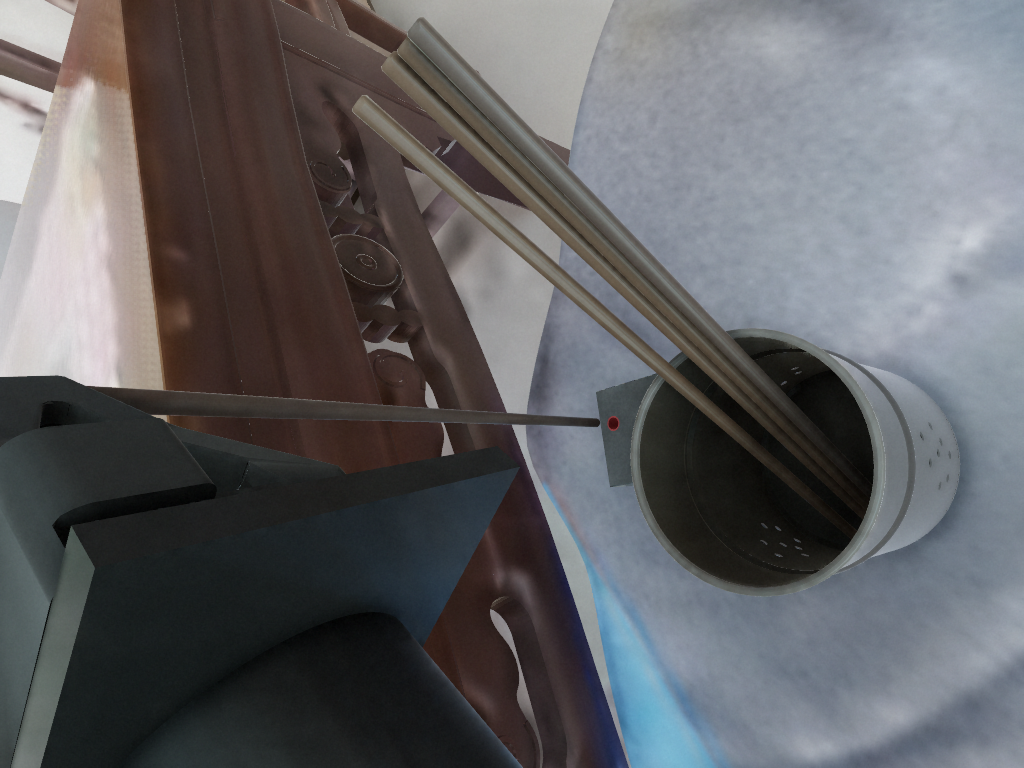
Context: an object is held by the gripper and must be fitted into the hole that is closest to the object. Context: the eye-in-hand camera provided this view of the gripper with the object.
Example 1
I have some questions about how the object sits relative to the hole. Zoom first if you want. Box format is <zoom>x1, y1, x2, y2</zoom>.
<zoom>560, 370, 660, 470</zoom>
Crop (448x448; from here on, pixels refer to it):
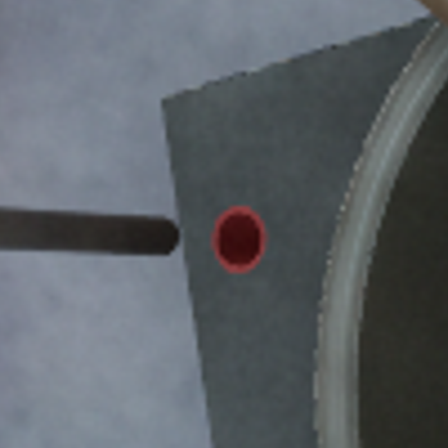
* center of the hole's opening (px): (239,239)
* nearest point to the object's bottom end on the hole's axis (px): (189,236)
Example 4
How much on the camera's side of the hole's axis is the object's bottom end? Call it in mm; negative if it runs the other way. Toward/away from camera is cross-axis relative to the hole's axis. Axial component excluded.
-2.7
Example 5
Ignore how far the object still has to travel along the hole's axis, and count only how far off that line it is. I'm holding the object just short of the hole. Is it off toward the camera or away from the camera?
It's off away from the camera.
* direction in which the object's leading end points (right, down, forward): [0.72, 0.07, 0.70]
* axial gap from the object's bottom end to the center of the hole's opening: 7.9 mm
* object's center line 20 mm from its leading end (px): (35,230)
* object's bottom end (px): (168,236)
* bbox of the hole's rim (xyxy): [217, 212, 261, 266]
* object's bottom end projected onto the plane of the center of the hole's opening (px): (217,239)
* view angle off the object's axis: 38 degrees
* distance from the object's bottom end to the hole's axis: 2.7 mm
